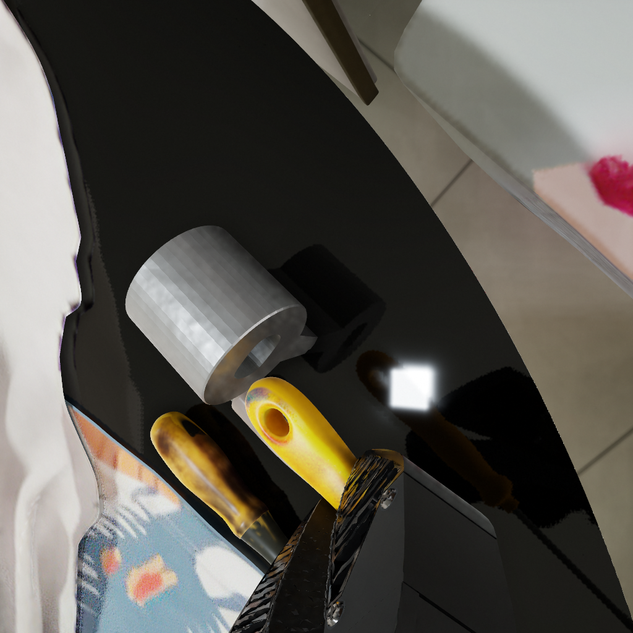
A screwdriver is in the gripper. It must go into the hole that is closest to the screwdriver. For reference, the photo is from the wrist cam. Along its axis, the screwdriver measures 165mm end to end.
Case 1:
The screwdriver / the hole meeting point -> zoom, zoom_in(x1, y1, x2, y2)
zoom_in(130, 270, 370, 510)
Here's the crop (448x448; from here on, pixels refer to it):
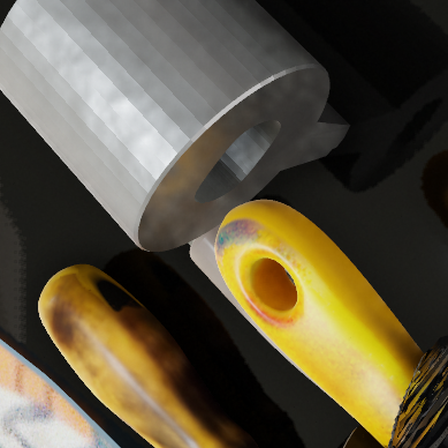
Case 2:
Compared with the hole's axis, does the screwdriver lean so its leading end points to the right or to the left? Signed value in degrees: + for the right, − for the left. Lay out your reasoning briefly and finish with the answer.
Leading end at (230, 211)
30 mm back along its center line: (343, 336)
If it were straight, that would be at (344, 334)
The difference has a component of 1.5 px to the left
At about 5.93 px/mm, that's 1.5 / 5.93 = 0.3 mm
Its rear end leans asin(0.3 / 30) = 1° that way, so its leading end points to the right
Answer: 1
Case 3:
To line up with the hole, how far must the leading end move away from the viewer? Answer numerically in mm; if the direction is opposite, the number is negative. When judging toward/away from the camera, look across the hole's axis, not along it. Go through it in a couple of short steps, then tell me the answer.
Leading end at (230, 211), hole at (238, 162)
Gap along the axis ≈ 6.8 mm
Pushed straight in, it lands at (205, 185)
Its miss has a component of 5.4 px toward the viewer
Scale that way ≈ 1.78 px/mm
Offset = 5.4 / 1.78 = 3.0 mm
Answer: 3.0
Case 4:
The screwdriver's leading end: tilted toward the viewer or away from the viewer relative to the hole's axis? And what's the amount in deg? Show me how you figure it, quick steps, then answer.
If it were straight, the screwdriver would be seen about 73° from end-on
It's seen about 74° from end-on
Its rear end leans 74 - 73 = 1° away from the viewer, so its leading end points toward the viewer
Answer: 1 degree toward
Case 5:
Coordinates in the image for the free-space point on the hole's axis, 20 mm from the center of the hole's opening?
(311, 238)
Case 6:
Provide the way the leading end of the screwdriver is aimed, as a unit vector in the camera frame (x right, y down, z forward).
[-0.68, -0.68, 0.29]
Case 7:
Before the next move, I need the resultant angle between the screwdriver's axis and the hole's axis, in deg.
1
